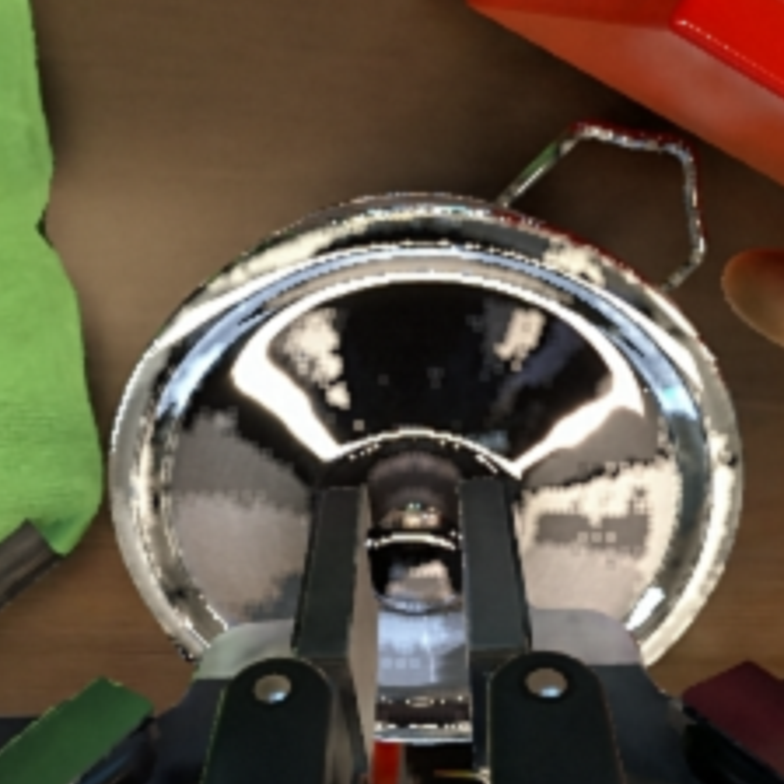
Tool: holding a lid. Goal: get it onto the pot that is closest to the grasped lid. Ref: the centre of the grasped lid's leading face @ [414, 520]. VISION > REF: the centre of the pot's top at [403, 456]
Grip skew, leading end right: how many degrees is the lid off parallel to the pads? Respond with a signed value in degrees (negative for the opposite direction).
-1
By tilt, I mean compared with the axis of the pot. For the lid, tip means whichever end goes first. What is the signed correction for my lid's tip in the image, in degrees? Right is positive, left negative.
-7°
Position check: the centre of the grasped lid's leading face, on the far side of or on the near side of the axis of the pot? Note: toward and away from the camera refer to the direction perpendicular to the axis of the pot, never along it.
near side
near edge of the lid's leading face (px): [337, 213]
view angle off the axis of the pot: 30 degrees
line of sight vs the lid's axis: 34 degrees
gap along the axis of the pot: 31 mm
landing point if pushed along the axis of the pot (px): [392, 430]
